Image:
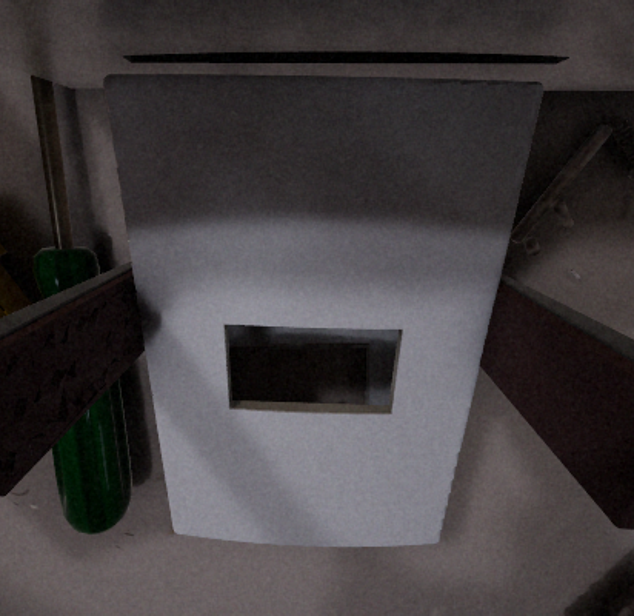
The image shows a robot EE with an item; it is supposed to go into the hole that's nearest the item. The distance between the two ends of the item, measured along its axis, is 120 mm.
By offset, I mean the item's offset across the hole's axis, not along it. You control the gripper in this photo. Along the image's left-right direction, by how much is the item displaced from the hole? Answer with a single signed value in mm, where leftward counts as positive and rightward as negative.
+3.7 mm

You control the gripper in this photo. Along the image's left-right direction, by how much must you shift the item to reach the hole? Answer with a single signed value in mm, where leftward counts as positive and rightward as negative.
-3.7 mm

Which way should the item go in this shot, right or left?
It should go right.

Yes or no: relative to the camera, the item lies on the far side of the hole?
No

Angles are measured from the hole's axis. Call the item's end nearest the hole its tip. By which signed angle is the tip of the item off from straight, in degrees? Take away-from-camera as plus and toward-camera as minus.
-3°

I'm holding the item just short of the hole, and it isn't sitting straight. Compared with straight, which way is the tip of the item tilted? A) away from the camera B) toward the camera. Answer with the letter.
B
